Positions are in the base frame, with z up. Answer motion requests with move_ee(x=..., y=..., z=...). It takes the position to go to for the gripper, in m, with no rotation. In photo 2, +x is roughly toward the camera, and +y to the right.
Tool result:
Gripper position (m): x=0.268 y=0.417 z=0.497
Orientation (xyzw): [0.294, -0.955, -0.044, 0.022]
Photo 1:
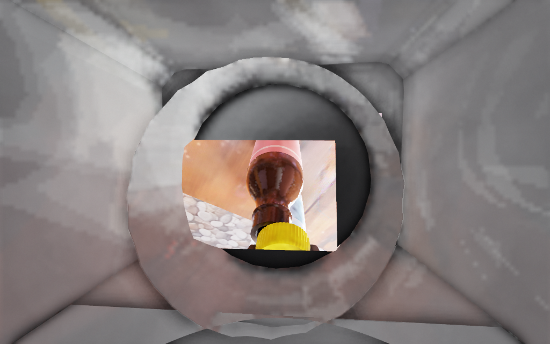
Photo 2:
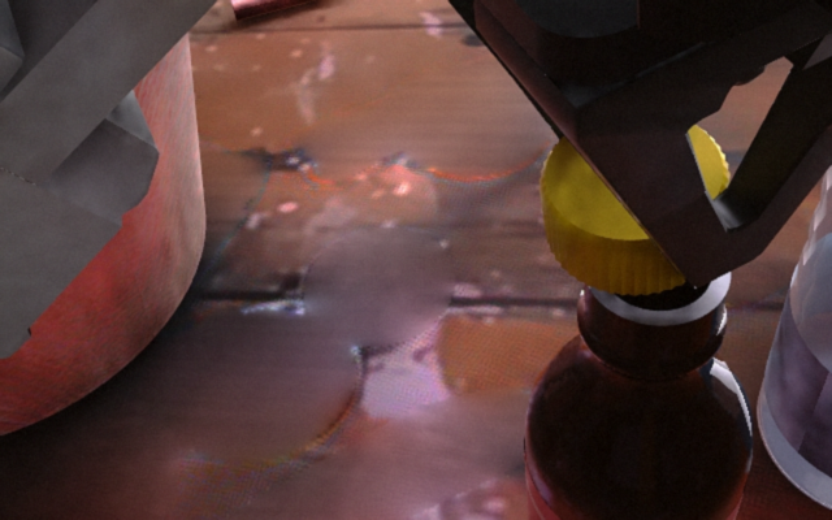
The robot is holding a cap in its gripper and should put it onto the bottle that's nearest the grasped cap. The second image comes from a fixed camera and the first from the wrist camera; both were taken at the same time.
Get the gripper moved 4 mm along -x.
move_ee(x=0.264, y=0.417, z=0.497)

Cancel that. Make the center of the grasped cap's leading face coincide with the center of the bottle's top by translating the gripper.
move_ee(x=0.274, y=0.421, z=0.493)
